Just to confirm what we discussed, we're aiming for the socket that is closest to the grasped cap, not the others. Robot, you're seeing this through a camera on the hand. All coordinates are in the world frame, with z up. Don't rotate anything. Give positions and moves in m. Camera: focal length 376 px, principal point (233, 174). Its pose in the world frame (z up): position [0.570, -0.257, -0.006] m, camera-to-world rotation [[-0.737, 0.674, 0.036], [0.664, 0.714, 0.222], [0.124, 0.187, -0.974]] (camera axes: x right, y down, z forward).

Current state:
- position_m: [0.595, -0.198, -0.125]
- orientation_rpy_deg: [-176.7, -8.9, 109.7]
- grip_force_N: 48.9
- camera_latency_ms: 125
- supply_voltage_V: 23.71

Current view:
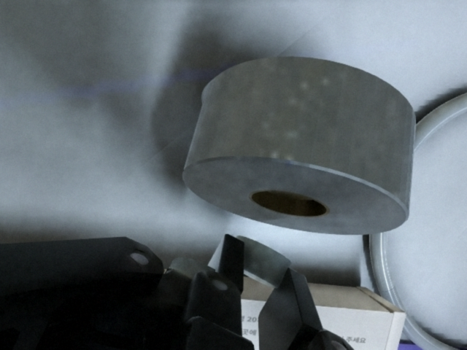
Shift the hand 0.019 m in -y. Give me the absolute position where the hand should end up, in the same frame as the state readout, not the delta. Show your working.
Now at [0.595, -0.198, -0.125]
Move by [0.000, -0.019, 0.000]
x: 0.595 + 0.000 = 0.595
y: -0.198 - 0.019 = -0.217
z: -0.125 + 0.000 = -0.125
Answer: [0.595, -0.217, -0.125]
